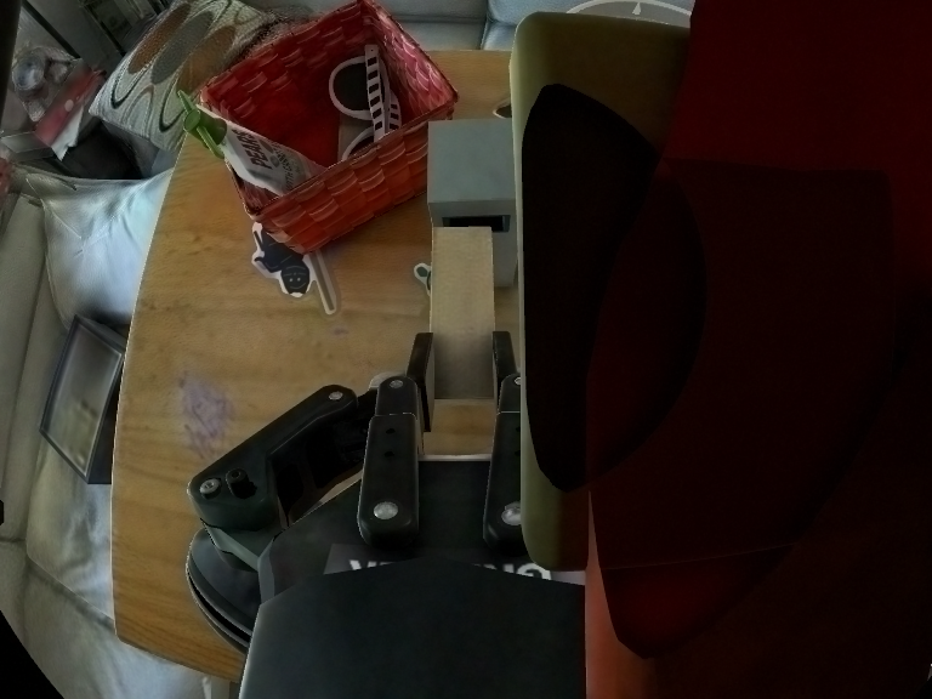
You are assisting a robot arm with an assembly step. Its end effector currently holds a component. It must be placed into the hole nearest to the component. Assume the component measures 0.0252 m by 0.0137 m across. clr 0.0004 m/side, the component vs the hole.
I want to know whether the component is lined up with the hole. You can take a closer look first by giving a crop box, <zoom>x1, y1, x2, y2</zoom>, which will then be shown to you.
<zoom>290, 140, 620, 470</zoom>
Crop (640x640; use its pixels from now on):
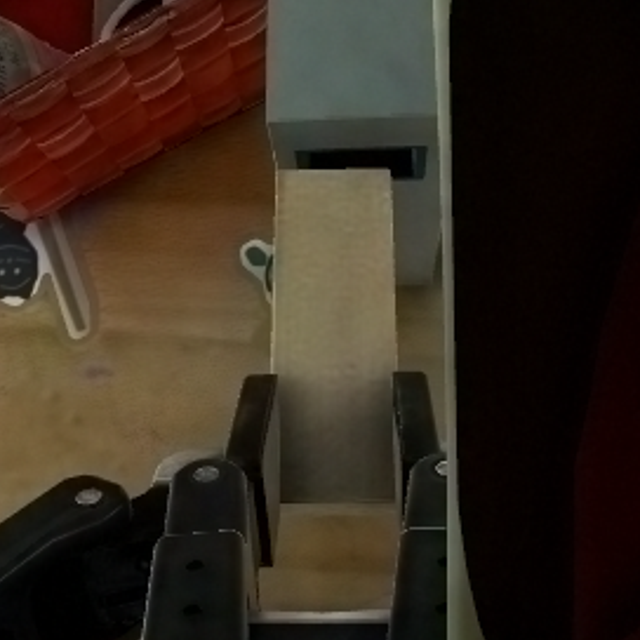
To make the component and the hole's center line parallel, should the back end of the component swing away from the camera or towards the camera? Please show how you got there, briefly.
Leading end at [333, 184]
50 mm back along its center line: [334, 393]
If it were straight, that would be at [339, 398]
The difference has a component of 4.4 px towards the camera
At about 1.19 px/mm, that's 4.4 / 1.19 = 3.7 mm
Its back end leans asin(3.7 / 50) = 4° that way, so its leading end points away from the camera
=> Away
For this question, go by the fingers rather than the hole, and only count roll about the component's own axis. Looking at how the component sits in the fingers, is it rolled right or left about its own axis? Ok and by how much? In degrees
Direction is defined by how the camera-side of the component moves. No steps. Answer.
Right, 1 degree
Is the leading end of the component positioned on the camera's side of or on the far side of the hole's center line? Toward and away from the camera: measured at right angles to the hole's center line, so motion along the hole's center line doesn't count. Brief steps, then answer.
Leading end at [333, 184], hole at [361, 165]
Gap along the axis ≈ 10.6 mm
Pushed straight in, it lands at [332, 143]
Its miss has a component of 22.2 px towards the camera
Scale that way ≈ 2.05 px/mm
Offset = 22.2 / 2.05 = 10.8 mm
=> Camera's side
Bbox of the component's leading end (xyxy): [276, 167, 390, 200]
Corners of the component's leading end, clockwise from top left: [276, 168], [390, 167], [388, 199], [280, 200]
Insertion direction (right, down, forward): [-0.03, -0.97, 0.23]
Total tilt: 4 degrees
